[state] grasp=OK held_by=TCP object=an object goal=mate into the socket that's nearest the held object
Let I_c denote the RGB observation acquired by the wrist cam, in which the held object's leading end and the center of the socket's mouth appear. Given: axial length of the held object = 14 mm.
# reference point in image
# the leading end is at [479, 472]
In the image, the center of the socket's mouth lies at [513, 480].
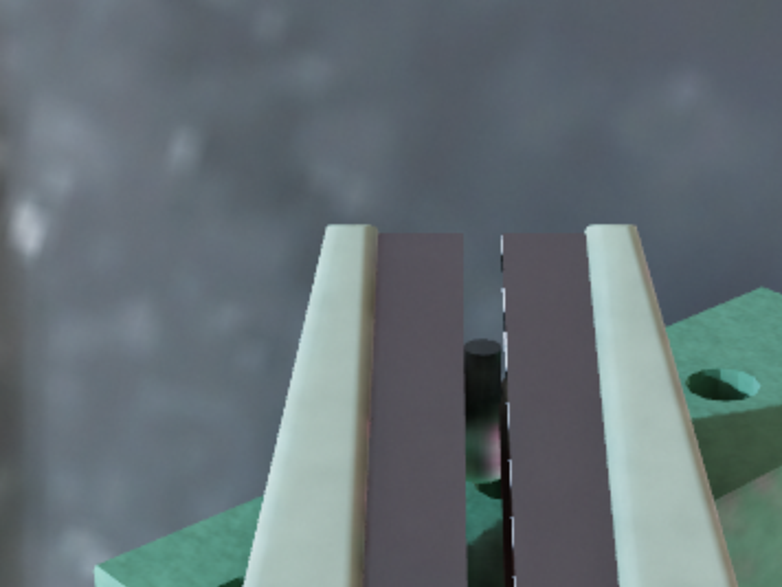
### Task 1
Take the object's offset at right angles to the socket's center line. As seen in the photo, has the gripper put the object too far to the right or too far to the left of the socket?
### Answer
It has put it too far to the left.
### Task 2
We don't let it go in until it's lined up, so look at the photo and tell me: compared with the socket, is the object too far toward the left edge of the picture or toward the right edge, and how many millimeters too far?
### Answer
Toward the left edge, 3.4 mm
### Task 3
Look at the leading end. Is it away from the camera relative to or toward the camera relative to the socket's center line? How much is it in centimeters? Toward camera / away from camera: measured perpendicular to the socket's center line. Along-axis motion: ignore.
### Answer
toward, 0.51 cm
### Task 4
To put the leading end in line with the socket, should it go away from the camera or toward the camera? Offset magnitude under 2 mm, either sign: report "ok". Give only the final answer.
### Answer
away
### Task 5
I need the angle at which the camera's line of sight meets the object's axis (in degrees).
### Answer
60 degrees
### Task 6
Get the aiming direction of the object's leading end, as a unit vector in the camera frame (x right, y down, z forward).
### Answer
[-0.03, 0.89, 0.46]
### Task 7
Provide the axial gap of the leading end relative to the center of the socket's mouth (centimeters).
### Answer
0.39 cm
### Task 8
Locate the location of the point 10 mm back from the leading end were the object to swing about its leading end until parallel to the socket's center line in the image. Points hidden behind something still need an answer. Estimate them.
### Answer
[478, 380]
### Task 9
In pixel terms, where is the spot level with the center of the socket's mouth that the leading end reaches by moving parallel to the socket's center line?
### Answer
[479, 506]
